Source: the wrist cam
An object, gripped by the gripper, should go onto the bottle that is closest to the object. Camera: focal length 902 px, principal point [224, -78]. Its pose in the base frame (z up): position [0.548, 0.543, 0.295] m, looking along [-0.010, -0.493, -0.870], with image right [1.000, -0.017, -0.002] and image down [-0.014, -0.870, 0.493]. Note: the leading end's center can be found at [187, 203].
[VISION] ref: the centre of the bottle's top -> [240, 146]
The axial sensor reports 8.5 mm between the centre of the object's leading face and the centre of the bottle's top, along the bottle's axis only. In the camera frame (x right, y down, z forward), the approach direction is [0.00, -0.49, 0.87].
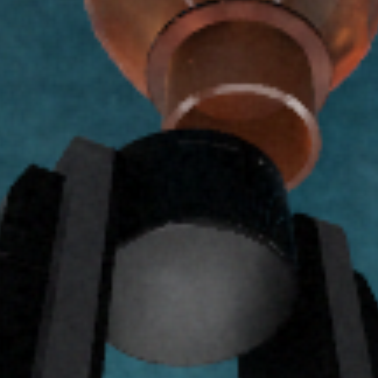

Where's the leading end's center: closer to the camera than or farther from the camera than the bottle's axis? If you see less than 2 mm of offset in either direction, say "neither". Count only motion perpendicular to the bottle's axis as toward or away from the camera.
Farther
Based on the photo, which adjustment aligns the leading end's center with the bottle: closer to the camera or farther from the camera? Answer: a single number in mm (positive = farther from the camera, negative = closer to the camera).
-3.5
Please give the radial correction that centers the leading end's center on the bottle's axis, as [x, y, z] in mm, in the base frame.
[8.1, 3.3, 0.0]
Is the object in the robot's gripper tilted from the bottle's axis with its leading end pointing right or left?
Left
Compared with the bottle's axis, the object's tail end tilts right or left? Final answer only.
Right
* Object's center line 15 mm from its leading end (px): [190, 286]
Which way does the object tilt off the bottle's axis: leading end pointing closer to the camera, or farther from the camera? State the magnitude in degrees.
Farther, 1°
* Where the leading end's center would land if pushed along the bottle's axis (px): [189, 162]
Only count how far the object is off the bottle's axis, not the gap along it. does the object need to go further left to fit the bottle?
no
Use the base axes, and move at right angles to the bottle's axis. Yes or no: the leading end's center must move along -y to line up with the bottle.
No
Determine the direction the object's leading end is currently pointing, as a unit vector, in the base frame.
[-0.06, -0.01, -1.00]
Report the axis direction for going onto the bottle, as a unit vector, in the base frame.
[0.00, 0.00, -1.00]
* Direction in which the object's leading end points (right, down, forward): [-0.06, -0.48, 0.87]
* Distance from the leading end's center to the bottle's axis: 8.7 mm
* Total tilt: 4°
